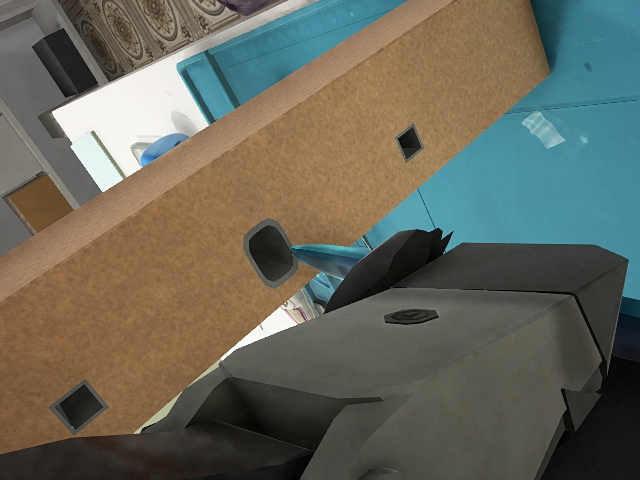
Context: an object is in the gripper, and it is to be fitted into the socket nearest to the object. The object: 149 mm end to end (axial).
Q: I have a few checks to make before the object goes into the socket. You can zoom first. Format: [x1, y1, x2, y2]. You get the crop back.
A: [210, 150, 390, 330]
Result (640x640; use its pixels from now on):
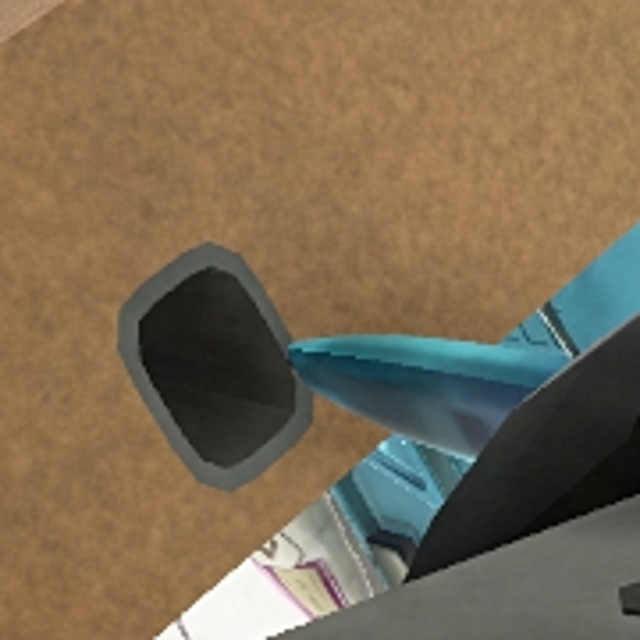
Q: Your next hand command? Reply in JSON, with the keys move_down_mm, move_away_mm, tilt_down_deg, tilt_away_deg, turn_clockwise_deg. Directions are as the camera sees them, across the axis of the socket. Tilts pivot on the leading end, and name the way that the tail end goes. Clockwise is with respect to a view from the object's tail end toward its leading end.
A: {"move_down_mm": 1.4, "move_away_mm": -3.8, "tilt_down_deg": -1, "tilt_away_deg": 0, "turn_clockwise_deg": 0}
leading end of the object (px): (303, 365)
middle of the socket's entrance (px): (219, 368)
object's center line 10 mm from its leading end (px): (392, 385)
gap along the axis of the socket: 4 mm
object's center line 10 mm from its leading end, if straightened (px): (392, 384)
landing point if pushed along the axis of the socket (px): (272, 358)
